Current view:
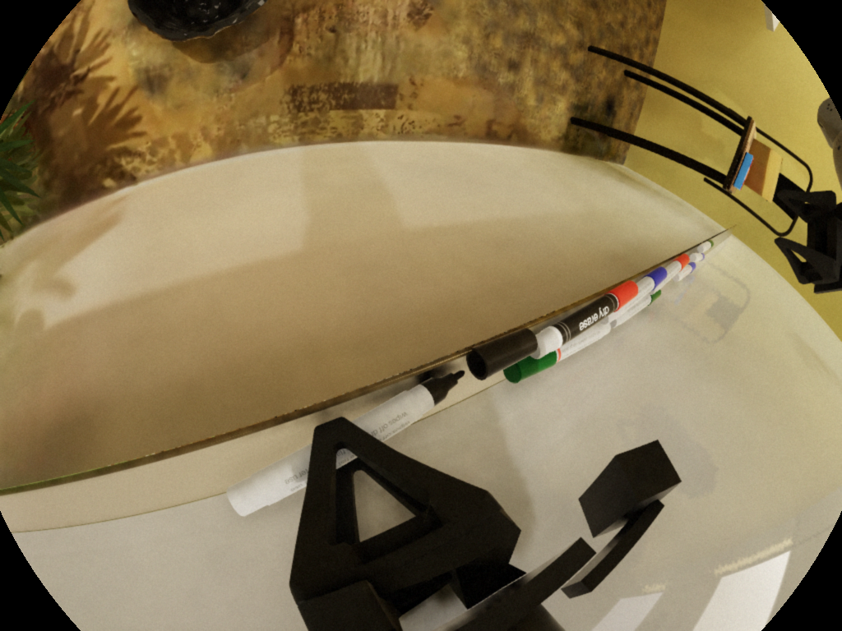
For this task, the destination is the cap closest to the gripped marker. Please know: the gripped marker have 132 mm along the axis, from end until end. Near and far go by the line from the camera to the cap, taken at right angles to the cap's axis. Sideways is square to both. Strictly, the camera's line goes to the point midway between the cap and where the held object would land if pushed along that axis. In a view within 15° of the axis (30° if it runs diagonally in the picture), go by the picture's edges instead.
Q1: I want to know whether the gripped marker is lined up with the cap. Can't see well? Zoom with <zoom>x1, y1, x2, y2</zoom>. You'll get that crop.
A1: <zoom>410, 320, 510, 420</zoom>
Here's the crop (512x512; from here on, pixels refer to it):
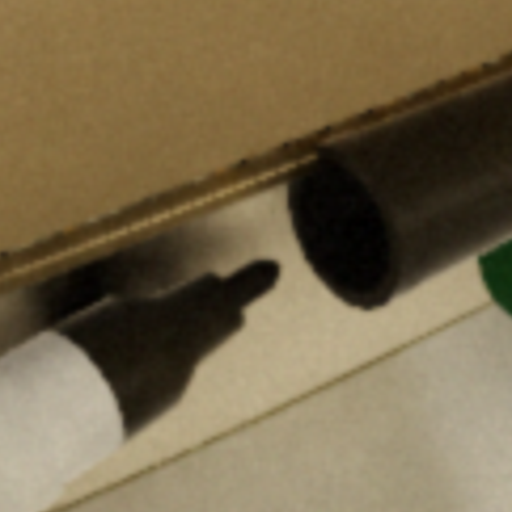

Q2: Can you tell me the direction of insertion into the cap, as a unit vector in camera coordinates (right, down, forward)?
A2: [0.85, -0.26, 0.45]

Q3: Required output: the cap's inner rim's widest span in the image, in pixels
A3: 142

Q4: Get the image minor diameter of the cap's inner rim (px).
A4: 78

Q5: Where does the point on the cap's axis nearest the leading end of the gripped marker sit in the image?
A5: (332, 232)

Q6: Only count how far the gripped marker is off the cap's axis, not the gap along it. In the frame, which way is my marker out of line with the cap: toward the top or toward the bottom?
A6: bottom

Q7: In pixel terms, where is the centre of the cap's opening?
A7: (342, 227)

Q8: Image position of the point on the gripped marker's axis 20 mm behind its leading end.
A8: (132, 358)

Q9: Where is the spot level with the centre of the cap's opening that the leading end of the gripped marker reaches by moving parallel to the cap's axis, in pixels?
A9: (285, 262)

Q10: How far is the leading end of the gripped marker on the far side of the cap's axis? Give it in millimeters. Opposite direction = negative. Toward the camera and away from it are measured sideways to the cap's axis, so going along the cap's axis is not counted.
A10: 13

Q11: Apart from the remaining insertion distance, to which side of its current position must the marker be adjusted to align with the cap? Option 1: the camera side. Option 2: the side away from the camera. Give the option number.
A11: 1

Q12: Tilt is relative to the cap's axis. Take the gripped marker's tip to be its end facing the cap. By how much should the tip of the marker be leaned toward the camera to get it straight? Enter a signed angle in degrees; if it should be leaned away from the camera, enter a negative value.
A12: 2.1°

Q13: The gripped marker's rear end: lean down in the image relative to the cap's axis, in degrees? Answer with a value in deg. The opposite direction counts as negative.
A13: 8.2

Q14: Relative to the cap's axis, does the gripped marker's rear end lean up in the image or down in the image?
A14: Down

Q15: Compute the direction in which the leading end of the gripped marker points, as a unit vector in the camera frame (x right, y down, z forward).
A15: [0.78, -0.37, 0.50]

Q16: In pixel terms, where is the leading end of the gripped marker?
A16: (276, 266)

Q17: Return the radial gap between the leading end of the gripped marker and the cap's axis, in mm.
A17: 13
